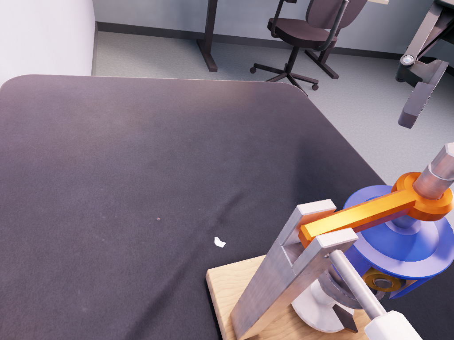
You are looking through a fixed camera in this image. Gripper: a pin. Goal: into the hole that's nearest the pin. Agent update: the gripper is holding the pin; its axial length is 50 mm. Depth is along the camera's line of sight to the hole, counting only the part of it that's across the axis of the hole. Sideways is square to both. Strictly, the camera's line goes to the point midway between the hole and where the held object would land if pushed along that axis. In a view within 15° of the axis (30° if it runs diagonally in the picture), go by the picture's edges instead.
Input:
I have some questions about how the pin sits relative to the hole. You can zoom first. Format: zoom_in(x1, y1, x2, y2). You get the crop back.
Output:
zoom_in(280, 220, 400, 340)
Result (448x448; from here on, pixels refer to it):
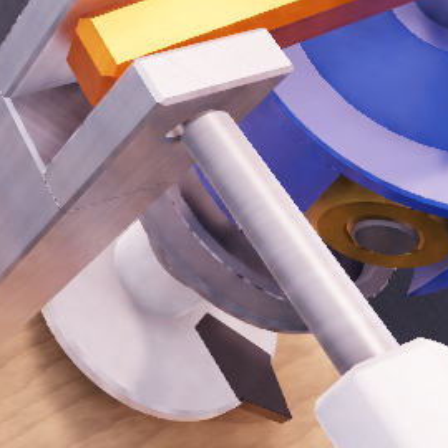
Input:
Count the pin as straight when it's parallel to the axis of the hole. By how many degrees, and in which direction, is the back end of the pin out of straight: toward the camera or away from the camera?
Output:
11°, toward the camera
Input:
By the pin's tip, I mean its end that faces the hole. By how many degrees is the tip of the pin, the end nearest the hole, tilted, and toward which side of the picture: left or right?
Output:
3° to the left
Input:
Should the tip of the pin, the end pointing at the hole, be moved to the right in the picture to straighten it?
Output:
Yes
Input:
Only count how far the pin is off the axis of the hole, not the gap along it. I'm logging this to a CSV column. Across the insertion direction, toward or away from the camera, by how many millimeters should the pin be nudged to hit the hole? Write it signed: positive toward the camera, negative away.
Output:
-6.7
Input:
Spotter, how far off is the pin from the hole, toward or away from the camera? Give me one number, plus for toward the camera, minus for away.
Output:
+6.7 mm
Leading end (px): (201, 122)
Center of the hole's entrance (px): (190, 126)
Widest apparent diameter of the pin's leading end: 53 px
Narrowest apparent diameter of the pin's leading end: 25 px
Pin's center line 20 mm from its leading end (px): (320, 290)
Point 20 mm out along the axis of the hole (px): (295, 295)
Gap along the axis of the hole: 1.8 mm
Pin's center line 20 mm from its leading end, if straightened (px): (314, 302)
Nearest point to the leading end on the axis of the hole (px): (199, 139)
